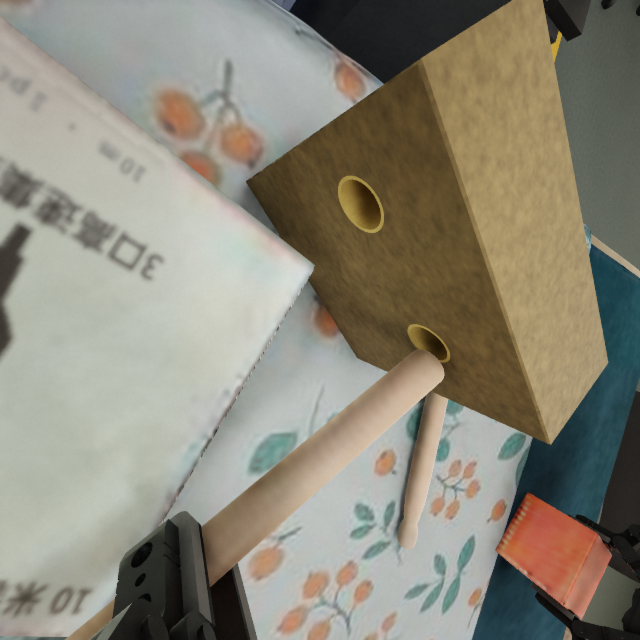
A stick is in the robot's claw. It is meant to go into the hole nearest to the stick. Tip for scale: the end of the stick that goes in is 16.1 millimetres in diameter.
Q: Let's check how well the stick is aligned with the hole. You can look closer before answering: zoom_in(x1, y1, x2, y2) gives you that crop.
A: zoom_in(350, 280, 510, 440)
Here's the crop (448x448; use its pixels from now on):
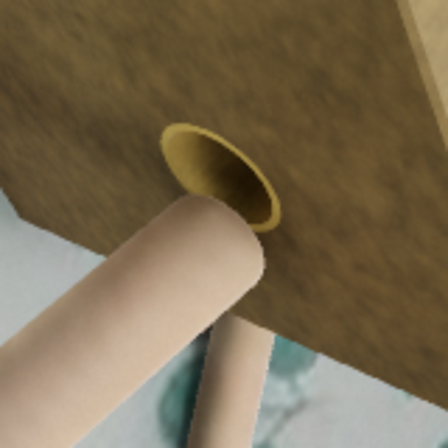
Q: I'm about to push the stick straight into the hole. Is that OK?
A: Not yet. Tilt the stick's back end 6° right, pivoting on its leading end. Shift the stick 6.3 mm left and 3.9 mm towards the camera. Then guide it straight in.
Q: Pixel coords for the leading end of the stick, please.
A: [234, 224]
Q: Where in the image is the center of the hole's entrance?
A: [218, 178]
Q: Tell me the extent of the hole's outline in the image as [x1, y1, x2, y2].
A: [167, 130, 272, 224]
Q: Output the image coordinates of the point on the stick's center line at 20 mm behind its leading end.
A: [138, 307]
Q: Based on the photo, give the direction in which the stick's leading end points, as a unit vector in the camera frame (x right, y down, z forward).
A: [0.78, -0.56, 0.27]
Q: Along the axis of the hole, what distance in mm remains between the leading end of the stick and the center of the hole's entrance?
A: 2.1 mm
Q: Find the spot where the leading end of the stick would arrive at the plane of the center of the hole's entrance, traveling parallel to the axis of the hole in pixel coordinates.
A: [243, 215]
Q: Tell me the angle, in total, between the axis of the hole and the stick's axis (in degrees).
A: 6
